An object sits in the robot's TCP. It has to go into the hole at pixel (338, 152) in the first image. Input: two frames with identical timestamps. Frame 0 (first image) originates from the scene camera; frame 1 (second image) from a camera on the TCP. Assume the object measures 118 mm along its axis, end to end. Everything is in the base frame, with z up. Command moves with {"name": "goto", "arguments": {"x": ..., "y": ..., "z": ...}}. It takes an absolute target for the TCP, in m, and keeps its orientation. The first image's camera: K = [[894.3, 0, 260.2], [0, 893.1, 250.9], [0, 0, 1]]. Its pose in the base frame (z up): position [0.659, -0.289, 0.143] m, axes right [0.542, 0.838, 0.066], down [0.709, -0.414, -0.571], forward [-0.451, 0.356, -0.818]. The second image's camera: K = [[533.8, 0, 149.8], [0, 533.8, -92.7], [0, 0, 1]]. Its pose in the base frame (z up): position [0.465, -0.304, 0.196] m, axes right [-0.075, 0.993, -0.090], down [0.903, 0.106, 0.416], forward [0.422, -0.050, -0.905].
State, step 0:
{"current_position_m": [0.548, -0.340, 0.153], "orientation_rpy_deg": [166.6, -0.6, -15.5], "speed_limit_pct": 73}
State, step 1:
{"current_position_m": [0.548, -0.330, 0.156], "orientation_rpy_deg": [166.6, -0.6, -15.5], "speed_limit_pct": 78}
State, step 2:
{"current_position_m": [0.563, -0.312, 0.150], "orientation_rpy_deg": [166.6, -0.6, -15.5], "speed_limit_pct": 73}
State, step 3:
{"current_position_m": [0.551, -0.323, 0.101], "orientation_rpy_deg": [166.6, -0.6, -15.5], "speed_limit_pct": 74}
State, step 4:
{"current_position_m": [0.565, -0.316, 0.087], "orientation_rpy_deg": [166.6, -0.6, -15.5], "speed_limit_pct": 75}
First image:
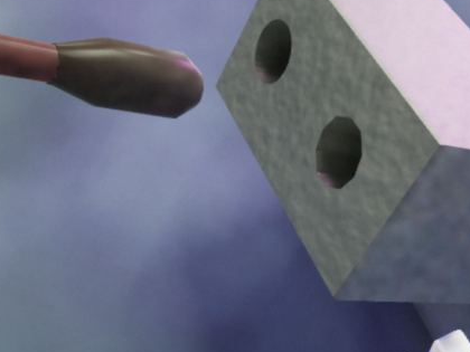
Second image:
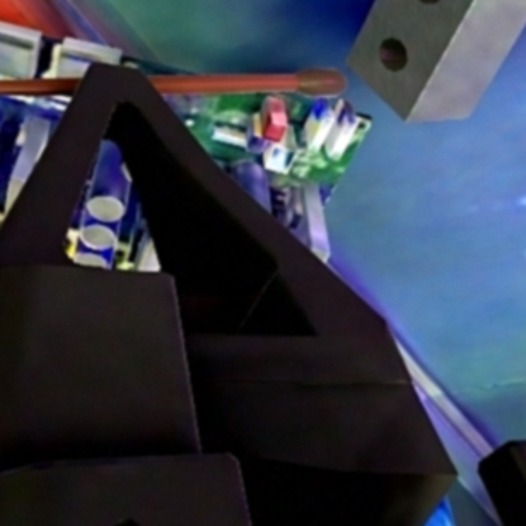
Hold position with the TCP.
{"name": "goto", "arguments": {"x": 0.565, "y": -0.316, "z": 0.087}}
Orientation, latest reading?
[166.6, -0.6, -15.5]
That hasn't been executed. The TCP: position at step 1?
[0.548, -0.330, 0.156]
